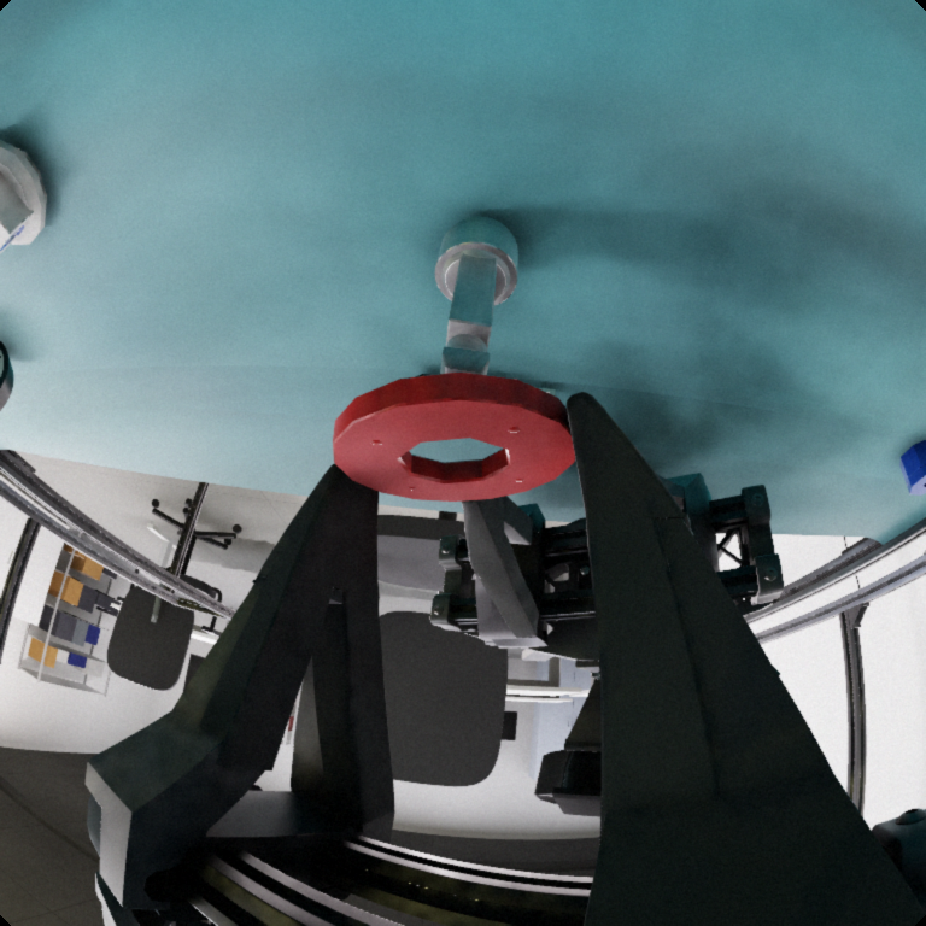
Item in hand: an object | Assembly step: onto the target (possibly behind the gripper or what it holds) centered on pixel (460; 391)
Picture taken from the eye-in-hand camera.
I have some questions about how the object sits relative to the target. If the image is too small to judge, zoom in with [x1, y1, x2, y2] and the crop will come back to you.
[300, 320, 680, 700]
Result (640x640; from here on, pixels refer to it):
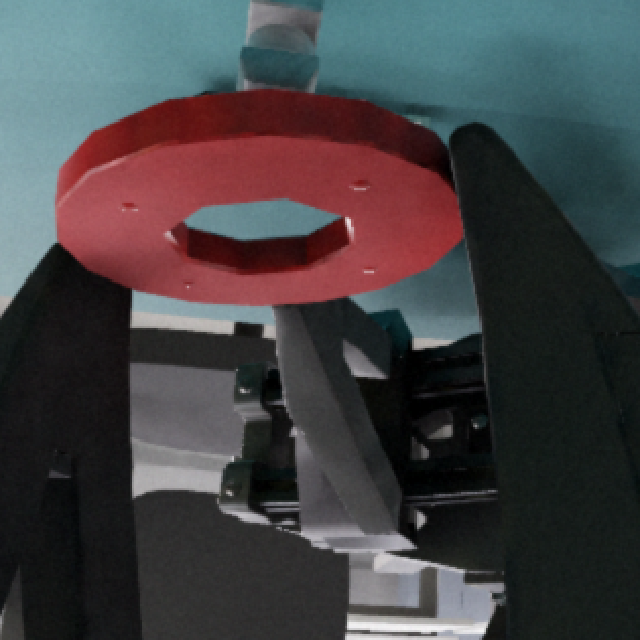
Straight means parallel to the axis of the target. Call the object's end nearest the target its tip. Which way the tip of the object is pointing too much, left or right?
It points too much to the left.
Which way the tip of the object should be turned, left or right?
It should be turned to the right.
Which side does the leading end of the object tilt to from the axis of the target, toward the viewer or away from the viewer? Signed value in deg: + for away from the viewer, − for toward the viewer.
-8
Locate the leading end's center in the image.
(260, 201)
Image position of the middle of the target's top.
(270, 120)
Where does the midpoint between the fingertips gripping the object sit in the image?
(279, 229)
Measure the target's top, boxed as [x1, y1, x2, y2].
[233, 77, 312, 159]
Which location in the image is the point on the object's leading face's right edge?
(456, 204)
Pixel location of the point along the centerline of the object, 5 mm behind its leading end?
(261, 243)
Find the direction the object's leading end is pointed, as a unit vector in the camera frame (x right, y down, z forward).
[-0.02, -0.92, 0.39]
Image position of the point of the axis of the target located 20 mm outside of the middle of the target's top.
(251, 269)
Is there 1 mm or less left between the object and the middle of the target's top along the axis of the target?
no
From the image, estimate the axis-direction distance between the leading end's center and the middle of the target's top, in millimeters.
11.7
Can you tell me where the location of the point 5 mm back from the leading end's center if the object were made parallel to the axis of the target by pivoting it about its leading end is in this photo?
(255, 240)
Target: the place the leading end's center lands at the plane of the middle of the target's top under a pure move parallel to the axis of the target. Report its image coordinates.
(271, 119)
